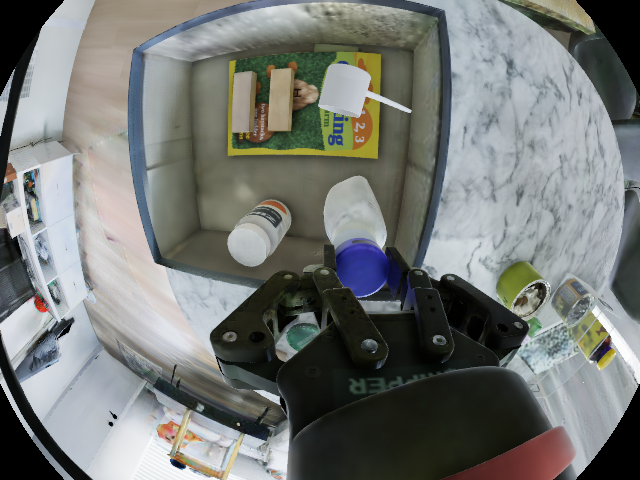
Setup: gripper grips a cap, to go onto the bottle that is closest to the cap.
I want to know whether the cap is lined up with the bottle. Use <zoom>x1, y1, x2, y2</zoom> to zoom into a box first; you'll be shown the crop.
<zoom>310, 200, 410, 300</zoom>
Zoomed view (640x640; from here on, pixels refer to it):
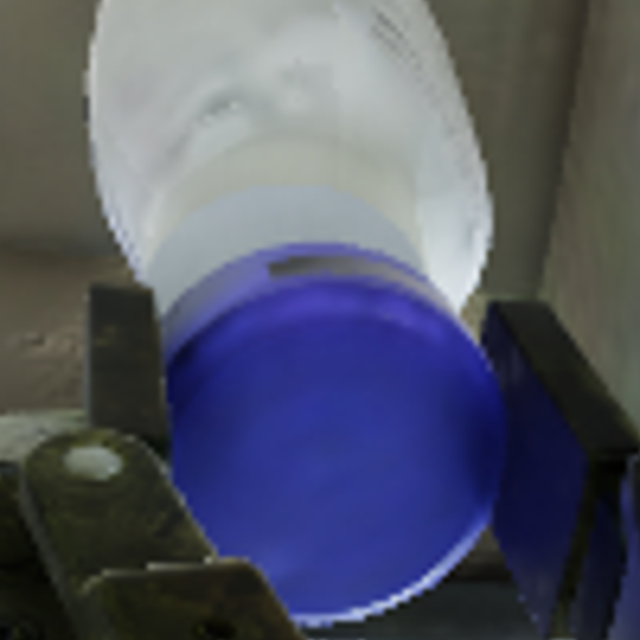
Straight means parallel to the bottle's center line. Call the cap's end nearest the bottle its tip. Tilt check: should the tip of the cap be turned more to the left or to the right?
right
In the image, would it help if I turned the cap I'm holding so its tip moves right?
Yes
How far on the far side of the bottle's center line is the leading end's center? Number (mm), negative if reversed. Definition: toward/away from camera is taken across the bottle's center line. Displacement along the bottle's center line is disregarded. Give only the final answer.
2
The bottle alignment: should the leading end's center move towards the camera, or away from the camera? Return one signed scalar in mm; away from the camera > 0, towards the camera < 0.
-2
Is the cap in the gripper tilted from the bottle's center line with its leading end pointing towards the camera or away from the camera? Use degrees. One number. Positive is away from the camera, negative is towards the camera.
6
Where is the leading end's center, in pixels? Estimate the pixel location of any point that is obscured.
(305, 403)
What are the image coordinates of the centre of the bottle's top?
(286, 319)
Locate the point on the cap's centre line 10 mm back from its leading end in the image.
(317, 441)
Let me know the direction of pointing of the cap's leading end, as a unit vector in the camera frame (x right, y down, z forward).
[0.01, -0.32, 0.95]
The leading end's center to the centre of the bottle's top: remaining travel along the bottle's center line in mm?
16 mm
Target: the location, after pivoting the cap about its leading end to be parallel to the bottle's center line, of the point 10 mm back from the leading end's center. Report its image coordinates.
(305, 451)
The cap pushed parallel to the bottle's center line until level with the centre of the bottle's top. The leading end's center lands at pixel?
(305, 335)
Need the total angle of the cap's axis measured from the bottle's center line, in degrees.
10
